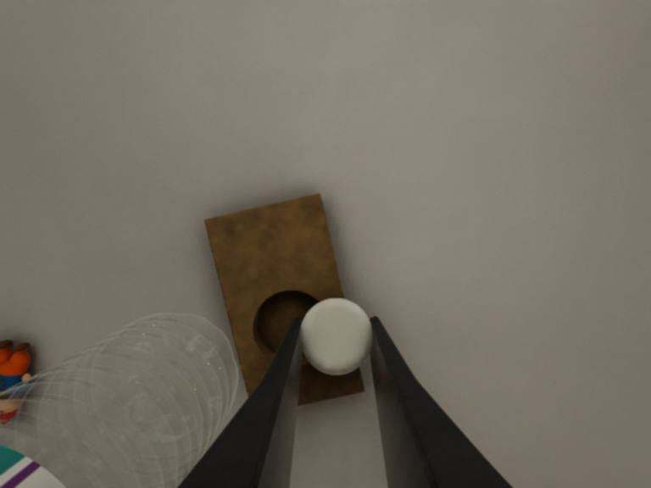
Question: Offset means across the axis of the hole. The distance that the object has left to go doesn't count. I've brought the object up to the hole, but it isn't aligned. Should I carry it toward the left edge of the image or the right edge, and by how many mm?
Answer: The left edge, 19.1 mm
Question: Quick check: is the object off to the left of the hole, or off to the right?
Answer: It's off to the right.
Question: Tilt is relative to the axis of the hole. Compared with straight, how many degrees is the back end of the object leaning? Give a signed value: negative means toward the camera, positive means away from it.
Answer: -27°
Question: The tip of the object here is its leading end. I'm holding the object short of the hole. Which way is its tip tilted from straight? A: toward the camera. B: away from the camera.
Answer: B
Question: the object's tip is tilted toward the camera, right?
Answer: no
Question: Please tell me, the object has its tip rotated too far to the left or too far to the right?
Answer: Too far to the right.
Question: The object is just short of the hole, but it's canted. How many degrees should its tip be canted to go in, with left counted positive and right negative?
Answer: +4°
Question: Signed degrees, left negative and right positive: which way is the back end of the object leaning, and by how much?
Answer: -4°
